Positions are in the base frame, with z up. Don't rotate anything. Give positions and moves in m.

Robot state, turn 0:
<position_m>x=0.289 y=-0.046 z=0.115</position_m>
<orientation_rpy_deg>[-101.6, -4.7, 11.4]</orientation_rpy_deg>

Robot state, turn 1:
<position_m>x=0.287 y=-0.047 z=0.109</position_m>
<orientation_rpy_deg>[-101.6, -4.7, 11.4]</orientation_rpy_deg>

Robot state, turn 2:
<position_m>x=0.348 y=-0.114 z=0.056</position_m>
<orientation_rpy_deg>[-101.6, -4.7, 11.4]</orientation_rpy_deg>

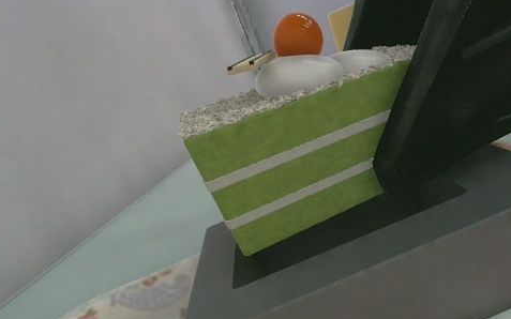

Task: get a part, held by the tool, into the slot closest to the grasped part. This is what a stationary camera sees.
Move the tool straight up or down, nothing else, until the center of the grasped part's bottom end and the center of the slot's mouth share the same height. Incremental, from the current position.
x=0.000 y=0.000 z=-0.006
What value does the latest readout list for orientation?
[-101.6, -4.7, 11.4]
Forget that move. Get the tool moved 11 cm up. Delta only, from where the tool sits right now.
x=0.000 y=0.000 z=0.110
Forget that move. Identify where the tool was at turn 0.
x=0.289 y=-0.046 z=0.115
